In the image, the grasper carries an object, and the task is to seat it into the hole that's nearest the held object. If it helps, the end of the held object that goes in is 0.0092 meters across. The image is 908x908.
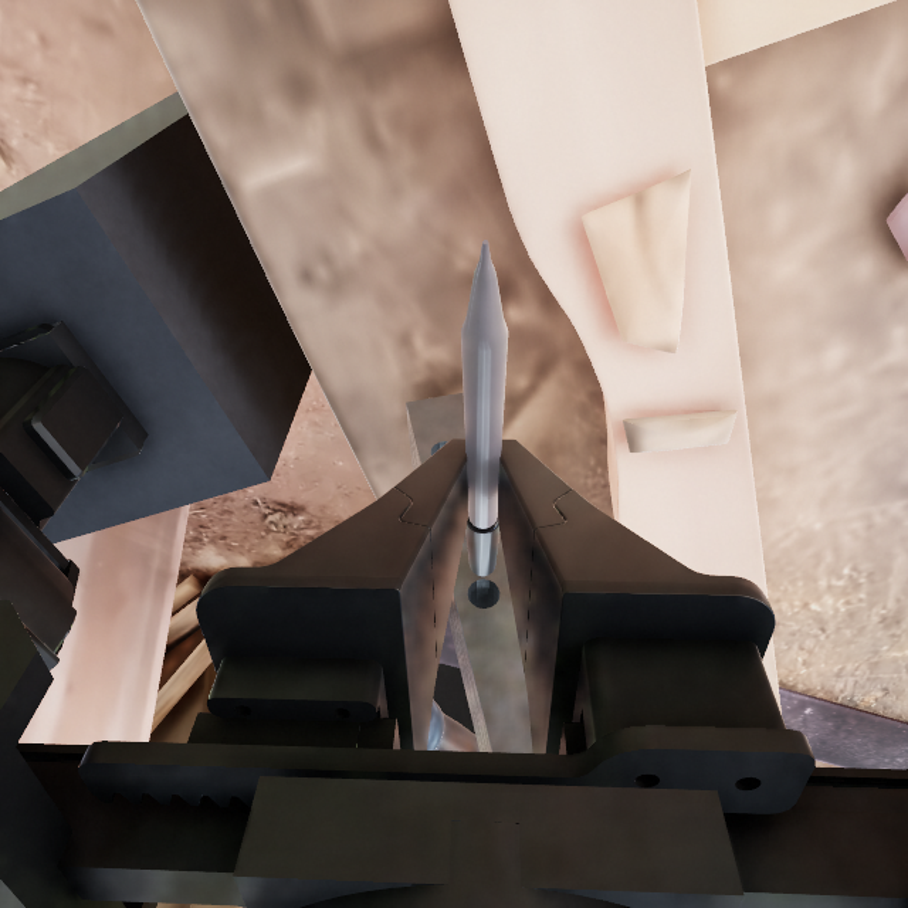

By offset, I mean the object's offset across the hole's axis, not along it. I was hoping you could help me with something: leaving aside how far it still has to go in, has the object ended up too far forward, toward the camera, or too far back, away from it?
back
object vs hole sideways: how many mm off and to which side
0.7 mm, left
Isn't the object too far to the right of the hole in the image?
No
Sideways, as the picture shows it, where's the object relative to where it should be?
Too far left
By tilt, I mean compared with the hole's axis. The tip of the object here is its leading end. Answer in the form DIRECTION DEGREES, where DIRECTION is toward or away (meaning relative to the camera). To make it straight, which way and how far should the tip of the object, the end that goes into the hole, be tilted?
toward 13
